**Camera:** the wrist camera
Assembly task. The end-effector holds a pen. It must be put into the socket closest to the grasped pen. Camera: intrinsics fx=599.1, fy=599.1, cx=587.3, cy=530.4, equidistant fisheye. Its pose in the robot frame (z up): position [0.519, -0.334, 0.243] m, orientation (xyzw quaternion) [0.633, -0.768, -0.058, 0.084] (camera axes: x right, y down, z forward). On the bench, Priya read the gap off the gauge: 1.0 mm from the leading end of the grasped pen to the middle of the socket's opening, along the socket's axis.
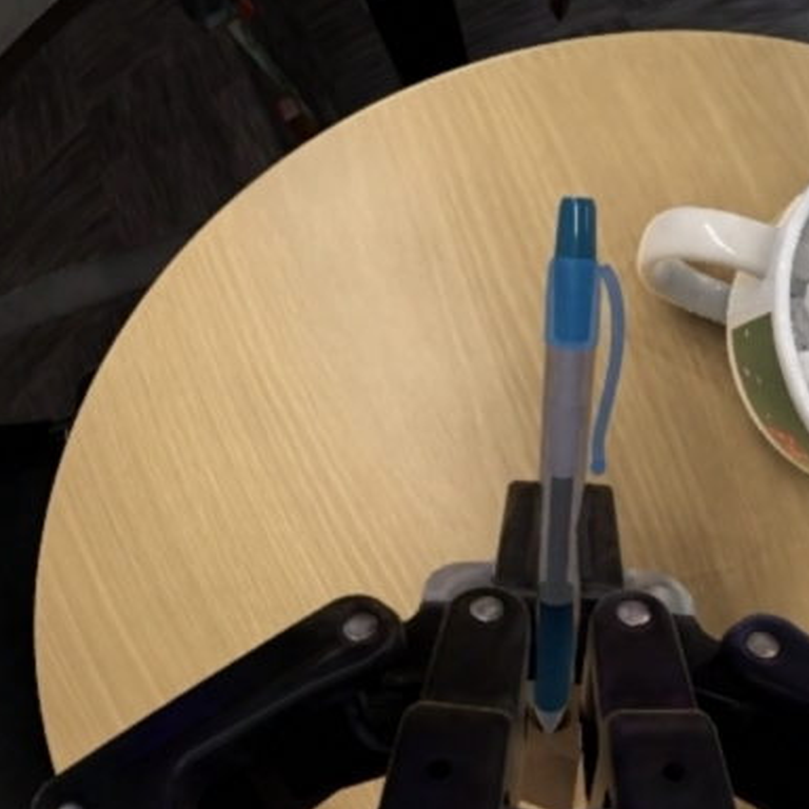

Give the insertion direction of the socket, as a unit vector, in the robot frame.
[-0.90, 0.23, -0.38]

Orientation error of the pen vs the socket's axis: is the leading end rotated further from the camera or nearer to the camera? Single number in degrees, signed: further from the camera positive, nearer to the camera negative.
0

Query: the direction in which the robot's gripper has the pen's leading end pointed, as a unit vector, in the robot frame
[-0.90, 0.22, -0.38]

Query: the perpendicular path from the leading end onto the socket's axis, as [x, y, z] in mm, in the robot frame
[2.4, -1.0, -6.3]

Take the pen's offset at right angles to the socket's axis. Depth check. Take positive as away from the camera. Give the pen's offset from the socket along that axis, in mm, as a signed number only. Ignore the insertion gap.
-6.8

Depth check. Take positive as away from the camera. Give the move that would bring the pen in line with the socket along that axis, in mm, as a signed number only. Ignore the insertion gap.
+6.8

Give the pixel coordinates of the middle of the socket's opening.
(550, 715)

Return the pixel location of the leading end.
(548, 731)

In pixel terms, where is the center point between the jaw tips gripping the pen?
(558, 522)

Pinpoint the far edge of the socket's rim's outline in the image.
(551, 699)

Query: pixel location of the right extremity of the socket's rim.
(571, 716)

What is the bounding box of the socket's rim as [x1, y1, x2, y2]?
[529, 699, 571, 732]

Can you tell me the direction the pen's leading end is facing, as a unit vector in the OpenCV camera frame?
[-0.08, 0.83, 0.55]

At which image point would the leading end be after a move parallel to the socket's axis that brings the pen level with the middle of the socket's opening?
(548, 733)

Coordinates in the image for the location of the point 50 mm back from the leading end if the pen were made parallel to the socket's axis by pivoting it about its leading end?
(556, 600)
